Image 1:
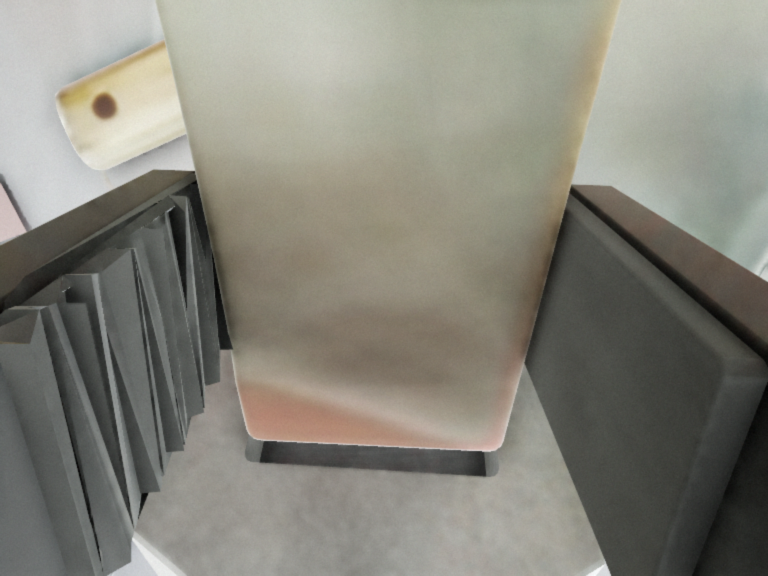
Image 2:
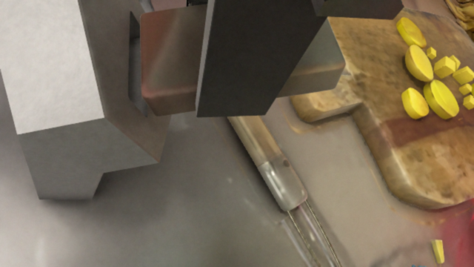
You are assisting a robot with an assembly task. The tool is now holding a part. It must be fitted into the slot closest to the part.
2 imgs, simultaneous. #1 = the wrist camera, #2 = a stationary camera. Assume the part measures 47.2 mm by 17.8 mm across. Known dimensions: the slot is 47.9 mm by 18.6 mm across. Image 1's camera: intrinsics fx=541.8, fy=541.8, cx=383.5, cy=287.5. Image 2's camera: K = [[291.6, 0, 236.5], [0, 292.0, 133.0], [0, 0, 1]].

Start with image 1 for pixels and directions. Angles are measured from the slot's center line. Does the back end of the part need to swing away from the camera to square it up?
No
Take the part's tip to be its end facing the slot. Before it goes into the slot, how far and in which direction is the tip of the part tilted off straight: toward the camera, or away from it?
4° toward the camera
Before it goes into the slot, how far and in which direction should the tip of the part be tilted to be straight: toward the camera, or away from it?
4° away from the camera
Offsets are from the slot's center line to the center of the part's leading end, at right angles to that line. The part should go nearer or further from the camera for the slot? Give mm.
Nearer, 1.6 mm.
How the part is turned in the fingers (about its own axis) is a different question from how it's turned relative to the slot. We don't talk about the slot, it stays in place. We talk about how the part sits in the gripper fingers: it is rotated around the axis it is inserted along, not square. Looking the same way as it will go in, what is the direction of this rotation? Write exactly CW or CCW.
CW
